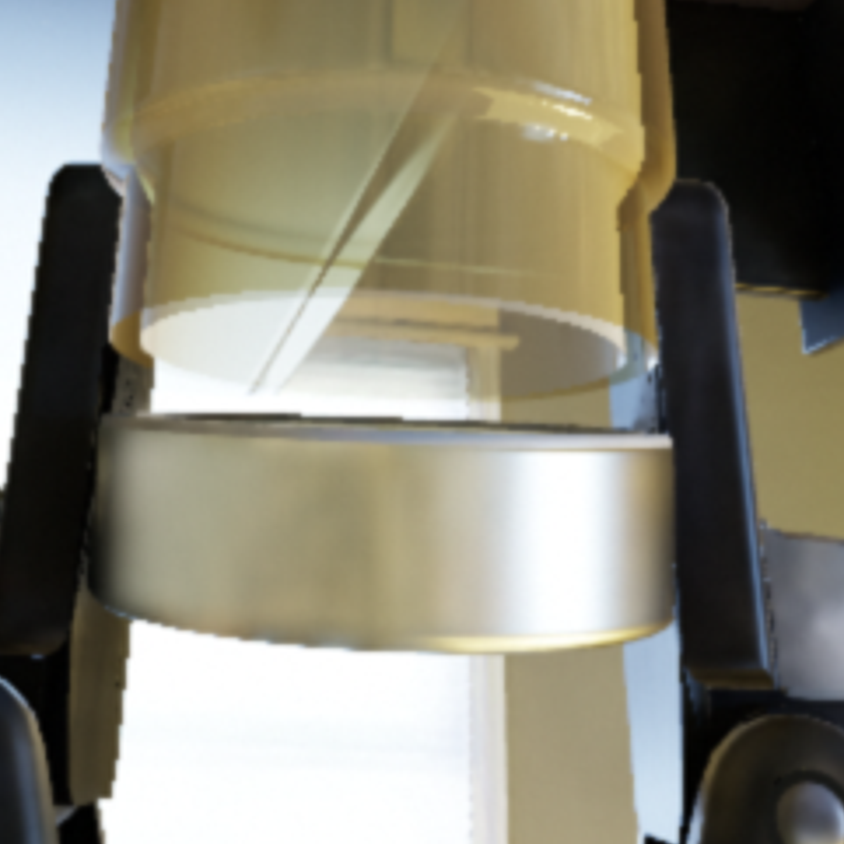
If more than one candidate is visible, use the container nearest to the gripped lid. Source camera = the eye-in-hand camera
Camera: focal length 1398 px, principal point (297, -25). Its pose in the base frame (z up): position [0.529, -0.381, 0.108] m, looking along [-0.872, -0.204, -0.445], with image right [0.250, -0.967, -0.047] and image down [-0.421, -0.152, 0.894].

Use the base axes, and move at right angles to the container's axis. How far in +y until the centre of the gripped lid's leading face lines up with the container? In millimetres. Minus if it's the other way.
3.7
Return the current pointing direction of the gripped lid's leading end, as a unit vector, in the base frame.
[0.17, 0.06, -0.98]
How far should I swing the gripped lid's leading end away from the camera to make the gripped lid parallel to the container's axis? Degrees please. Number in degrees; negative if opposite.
10.2
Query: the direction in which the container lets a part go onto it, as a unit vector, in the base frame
[0.00, 0.00, -1.00]
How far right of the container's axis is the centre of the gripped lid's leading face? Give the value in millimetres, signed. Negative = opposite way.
0.3
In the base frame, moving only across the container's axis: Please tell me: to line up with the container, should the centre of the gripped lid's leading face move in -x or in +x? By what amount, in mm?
10.8 mm +x
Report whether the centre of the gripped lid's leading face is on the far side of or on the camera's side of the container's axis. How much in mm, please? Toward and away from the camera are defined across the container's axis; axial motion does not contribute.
11.4 mm to the far side
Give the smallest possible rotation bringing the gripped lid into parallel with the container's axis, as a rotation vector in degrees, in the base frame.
[-3, 10, 0]
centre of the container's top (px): (382, 204)
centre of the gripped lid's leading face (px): (382, 421)
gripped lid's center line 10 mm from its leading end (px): (379, 558)
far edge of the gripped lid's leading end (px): (381, 416)
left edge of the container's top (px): (108, 195)
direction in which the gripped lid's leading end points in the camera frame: [0.03, -0.96, 0.28]
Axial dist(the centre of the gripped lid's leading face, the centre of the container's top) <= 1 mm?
no
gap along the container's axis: 14.1 mm
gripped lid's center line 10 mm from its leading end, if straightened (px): (379, 559)
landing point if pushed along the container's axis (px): (385, 245)
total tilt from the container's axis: 10.2°
